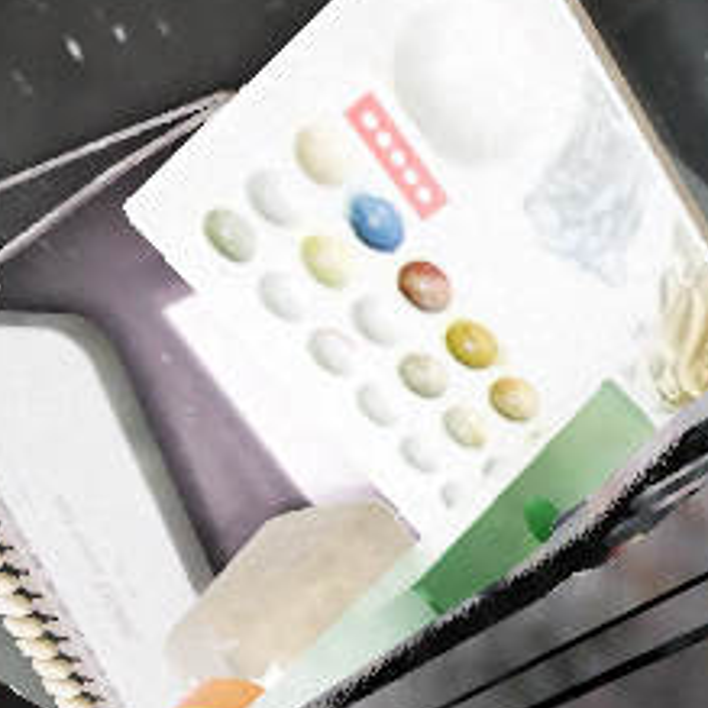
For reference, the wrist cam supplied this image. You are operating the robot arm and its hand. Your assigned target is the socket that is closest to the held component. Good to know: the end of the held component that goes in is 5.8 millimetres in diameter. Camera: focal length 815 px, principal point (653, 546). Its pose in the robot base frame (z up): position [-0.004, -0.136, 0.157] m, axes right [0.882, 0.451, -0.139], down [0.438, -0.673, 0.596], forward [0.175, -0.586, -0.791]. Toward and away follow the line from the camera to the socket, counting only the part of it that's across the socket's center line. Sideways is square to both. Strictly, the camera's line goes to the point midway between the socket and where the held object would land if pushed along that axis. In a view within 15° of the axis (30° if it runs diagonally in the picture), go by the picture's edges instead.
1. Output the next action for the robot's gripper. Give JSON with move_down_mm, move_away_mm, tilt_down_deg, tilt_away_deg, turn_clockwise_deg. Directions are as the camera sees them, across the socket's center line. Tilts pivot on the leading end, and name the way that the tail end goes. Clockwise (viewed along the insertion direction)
{"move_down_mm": -2.2, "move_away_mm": 5.0, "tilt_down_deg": -3, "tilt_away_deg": -3, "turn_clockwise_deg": 0}
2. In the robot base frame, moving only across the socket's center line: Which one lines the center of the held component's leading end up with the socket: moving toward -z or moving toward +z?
-z
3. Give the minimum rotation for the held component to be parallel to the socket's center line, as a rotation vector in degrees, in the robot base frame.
[2, -1, 4]
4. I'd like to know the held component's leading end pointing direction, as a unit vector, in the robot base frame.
[-0.42, -0.91, 0.03]
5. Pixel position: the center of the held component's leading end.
(559, 536)
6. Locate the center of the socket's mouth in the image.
(549, 525)
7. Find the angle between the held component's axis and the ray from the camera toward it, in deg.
59°
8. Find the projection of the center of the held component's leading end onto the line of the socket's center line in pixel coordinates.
(565, 513)
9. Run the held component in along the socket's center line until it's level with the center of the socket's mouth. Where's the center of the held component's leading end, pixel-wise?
(542, 548)
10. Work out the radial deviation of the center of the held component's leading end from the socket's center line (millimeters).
5 mm
